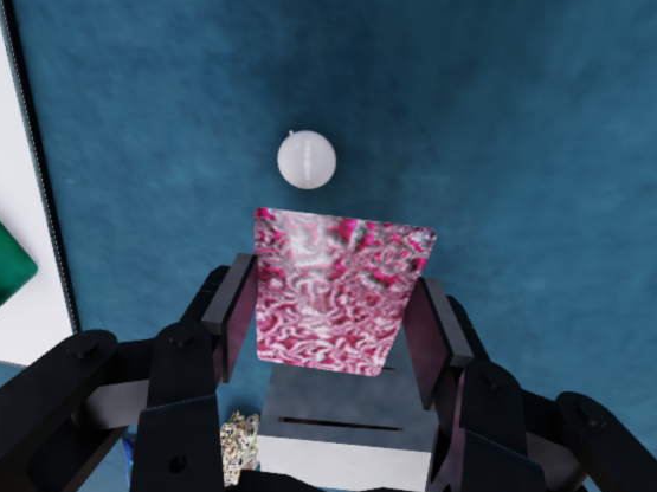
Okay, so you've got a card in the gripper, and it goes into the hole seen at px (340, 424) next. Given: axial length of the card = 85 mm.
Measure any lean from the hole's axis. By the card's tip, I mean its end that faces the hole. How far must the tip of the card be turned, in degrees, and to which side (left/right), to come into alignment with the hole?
6 degrees, right
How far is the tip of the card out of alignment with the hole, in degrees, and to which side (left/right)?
6 degrees, left
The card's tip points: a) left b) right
a
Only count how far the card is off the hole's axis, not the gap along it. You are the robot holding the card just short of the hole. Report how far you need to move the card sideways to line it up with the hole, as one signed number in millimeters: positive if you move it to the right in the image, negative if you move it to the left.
+12.5 mm
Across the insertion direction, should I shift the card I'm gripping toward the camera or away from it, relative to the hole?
I should shift it toward the camera.
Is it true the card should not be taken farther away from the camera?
Yes
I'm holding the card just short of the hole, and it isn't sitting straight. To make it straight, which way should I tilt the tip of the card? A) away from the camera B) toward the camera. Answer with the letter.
B
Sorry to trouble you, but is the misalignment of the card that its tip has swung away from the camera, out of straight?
Yes
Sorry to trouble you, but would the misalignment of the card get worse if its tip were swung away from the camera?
Yes
